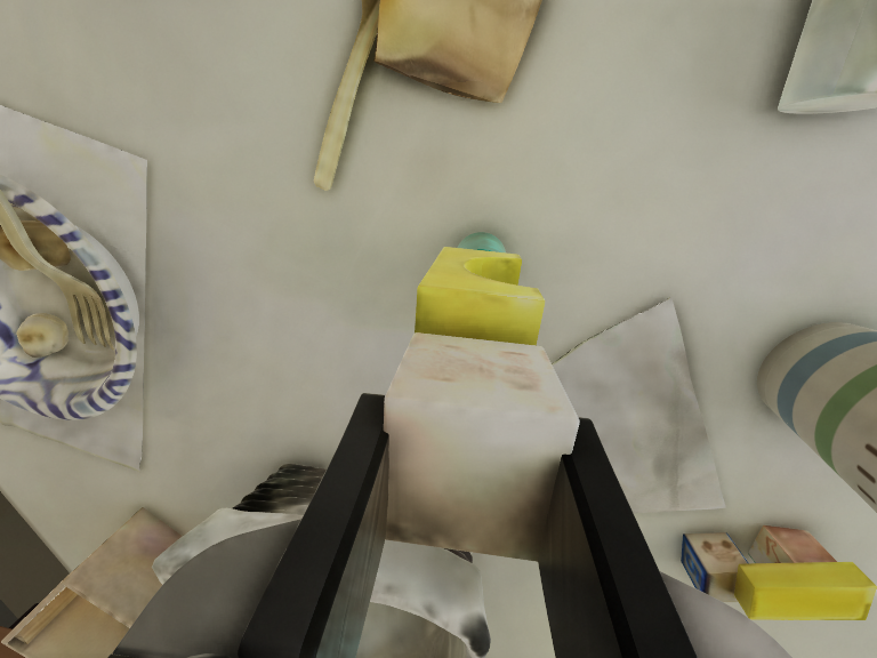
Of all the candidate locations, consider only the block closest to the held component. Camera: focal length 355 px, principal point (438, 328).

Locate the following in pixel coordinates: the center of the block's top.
(473, 350)
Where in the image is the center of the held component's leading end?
(470, 395)
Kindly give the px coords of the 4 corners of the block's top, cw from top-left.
(416, 284), (546, 299), (523, 409), (409, 393)
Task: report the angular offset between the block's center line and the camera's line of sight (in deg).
25°
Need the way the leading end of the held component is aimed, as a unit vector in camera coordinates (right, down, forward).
[0.09, -0.33, 0.94]
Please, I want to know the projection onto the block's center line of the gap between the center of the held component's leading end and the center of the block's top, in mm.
8 mm
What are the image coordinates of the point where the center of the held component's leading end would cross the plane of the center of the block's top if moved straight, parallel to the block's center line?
(471, 378)
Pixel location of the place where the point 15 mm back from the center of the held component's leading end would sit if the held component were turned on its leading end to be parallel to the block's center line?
(468, 437)
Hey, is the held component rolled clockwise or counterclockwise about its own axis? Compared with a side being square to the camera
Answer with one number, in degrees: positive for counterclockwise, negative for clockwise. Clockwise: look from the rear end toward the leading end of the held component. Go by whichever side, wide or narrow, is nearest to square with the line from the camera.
-6
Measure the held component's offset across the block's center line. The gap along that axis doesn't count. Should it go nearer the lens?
Yes
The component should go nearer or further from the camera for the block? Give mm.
Nearer, 8 mm.
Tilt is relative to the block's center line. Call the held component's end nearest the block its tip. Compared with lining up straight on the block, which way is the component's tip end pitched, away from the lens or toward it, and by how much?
Away from the lens, 2°
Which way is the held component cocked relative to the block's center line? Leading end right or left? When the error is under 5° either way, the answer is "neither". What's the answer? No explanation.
neither
